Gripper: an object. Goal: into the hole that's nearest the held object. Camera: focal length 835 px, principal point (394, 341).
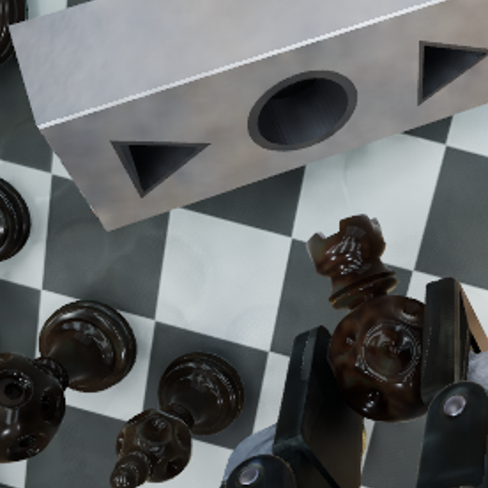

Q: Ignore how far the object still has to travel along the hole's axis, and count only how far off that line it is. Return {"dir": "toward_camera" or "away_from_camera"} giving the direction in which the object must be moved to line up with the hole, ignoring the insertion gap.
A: {"dir": "away_from_camera"}
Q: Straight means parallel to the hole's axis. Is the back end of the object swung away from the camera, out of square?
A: Yes
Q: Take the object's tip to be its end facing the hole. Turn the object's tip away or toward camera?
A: away
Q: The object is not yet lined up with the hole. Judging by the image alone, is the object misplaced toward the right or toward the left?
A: Toward the left
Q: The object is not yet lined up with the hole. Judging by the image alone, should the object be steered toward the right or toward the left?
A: Toward the right
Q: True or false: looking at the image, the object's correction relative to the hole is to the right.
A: True
